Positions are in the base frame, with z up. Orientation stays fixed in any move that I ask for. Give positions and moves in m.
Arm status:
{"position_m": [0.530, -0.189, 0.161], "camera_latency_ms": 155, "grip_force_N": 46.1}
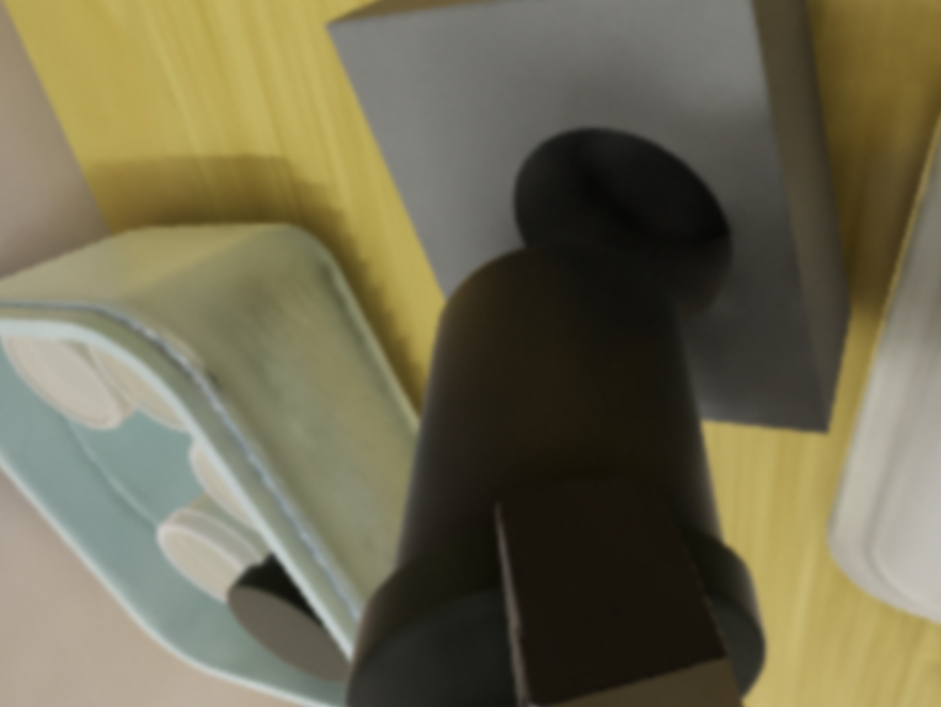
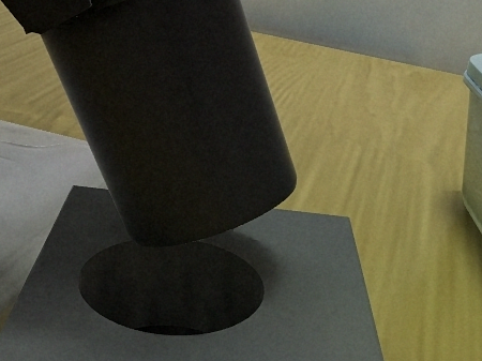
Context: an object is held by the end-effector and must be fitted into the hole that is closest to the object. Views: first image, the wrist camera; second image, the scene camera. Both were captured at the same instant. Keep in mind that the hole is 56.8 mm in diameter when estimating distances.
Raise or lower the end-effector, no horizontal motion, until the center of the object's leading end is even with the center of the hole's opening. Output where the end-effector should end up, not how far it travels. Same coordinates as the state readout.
[0.530, -0.189, 0.142]
